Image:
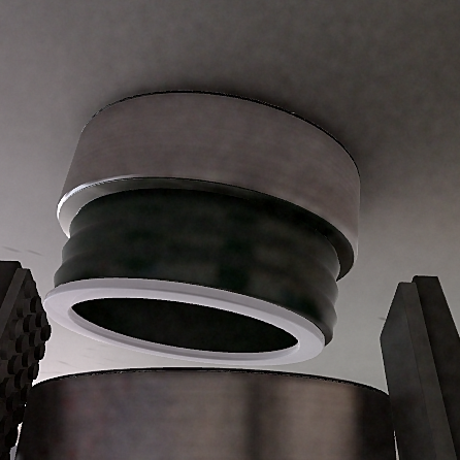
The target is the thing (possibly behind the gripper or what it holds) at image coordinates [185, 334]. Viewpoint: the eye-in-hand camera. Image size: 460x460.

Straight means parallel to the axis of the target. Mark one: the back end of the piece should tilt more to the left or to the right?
left

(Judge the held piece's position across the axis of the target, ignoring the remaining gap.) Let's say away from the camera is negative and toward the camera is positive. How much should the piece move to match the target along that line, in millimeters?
-4.0 mm

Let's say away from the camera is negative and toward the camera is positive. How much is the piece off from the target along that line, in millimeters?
+4.0 mm

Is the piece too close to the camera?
Yes.

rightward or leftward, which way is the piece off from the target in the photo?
rightward

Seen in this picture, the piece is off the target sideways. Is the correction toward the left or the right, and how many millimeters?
Toward the left, 8.0 mm
